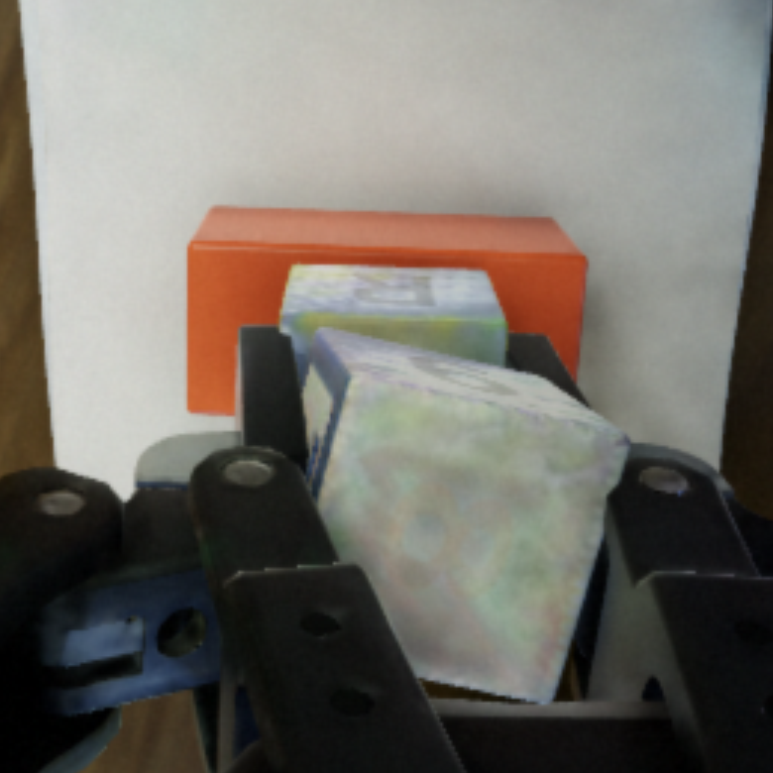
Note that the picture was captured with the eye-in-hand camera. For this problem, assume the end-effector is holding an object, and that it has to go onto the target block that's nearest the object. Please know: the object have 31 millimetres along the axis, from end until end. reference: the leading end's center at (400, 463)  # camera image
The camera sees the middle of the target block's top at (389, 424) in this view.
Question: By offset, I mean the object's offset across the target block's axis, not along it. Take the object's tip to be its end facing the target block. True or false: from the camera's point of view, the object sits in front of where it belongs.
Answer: False
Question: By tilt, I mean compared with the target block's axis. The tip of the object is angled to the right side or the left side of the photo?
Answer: It is angled to the left side.
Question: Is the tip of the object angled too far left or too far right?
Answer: Too far left
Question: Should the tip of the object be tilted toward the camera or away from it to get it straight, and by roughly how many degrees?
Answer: Toward the camera, 5°
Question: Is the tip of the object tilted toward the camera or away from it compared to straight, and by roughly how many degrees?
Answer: Away from the camera, 5°
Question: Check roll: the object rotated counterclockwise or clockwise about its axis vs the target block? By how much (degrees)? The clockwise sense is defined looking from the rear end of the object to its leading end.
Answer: 14° clockwise
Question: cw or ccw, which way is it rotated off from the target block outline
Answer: cw
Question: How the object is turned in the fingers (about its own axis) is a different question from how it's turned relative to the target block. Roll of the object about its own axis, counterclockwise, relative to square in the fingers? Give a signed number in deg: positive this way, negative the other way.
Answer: -12
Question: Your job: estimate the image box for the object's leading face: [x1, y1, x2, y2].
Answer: [256, 320, 546, 600]
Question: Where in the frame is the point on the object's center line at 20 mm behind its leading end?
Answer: (432, 514)
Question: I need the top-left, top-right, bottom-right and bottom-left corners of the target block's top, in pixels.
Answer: (278, 313), (510, 320), (496, 533), (274, 523)
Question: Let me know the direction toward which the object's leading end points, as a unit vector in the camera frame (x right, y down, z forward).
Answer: [-0.04, -0.14, 0.99]
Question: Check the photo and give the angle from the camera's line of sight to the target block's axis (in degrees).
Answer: 20
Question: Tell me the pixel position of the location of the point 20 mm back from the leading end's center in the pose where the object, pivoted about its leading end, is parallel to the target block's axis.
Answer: (407, 532)
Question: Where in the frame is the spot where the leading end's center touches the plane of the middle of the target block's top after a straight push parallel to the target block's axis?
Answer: (397, 437)
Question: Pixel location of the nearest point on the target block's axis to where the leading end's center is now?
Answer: (391, 450)
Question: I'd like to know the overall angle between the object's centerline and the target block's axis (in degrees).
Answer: 10
